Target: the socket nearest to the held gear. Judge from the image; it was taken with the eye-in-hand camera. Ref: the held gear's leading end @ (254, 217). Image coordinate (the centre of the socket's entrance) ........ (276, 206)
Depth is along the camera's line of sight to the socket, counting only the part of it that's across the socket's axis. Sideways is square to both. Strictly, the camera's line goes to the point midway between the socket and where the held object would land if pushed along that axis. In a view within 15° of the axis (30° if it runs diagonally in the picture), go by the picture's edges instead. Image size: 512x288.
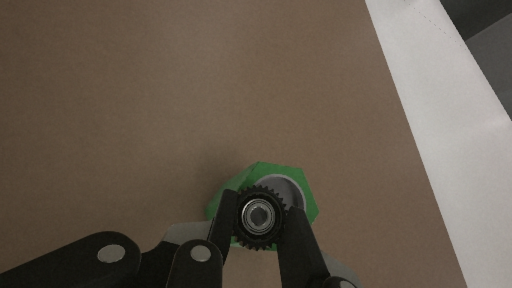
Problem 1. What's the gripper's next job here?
Swing the held gear's rear end 8° toward the bottom of the picture and 6° to the far side, pivoting on its leading end. Shift the held gear 9 mm toward the top of the picture and 10 mm to the far side. Then slide it straight in.

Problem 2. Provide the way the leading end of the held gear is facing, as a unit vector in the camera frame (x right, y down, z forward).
[-0.20, 0.35, 0.92]

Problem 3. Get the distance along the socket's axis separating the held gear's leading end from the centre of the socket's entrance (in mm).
2 mm

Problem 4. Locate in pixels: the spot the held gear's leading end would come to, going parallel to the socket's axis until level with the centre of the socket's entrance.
(252, 216)
